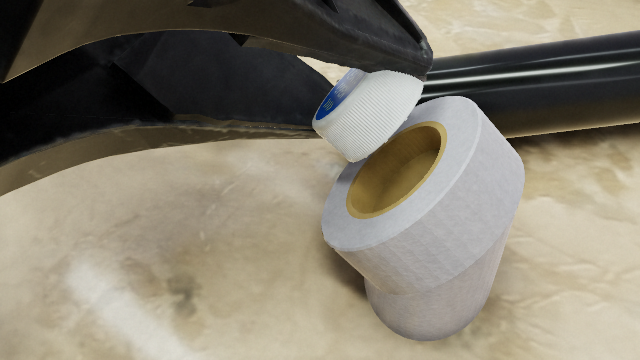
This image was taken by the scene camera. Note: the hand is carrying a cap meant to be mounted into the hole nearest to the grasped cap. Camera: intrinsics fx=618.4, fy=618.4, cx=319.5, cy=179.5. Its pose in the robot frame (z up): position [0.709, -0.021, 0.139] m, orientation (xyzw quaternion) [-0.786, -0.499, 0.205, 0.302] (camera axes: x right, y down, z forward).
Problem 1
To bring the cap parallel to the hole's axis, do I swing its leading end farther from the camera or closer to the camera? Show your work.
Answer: If it were straight, the cap would be seen about 68° from end-on
It's seen about 75° from end-on
Its tail end leans 75 - 68 = 7° farther from the camera, so its leading end points closer to the camera
Answer: Farther

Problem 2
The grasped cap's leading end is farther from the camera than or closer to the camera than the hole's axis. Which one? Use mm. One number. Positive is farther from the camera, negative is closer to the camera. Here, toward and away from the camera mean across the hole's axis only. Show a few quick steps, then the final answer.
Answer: Leading end at [385, 121], hole at [394, 168]
Gap along the axis ≈ 8.2 mm
Pushed straight in, it lands at [403, 140]
Its miss has a component of 14.1 px farther from the camera
Scale that way ≈ 1.54 px/mm
Offset = 14.1 / 1.54 = 9.2 mm
Answer: 9.2

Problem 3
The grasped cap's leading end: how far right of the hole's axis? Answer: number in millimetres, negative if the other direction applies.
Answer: 7.2

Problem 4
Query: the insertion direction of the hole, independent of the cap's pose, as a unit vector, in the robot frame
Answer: [0.47, 0.51, -0.72]

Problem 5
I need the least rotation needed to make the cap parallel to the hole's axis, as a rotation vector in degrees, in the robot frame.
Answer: [-5, 7, 2]

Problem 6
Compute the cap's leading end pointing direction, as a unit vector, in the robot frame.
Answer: [0.57, 0.54, -0.62]

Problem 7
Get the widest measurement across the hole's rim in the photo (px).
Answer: 115 px

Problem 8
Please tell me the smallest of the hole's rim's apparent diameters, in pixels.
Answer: 51 px

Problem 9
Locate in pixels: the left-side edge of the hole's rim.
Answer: [352, 207]

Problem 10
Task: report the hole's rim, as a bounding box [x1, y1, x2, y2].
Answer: [351, 125, 441, 213]

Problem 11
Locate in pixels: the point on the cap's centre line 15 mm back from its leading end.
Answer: [346, 86]

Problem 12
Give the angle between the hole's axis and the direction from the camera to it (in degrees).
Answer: 64 degrees

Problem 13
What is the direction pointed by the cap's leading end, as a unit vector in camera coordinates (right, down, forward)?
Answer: [0.74, 0.62, 0.25]

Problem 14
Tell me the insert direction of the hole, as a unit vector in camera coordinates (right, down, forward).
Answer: [0.67, 0.64, 0.37]
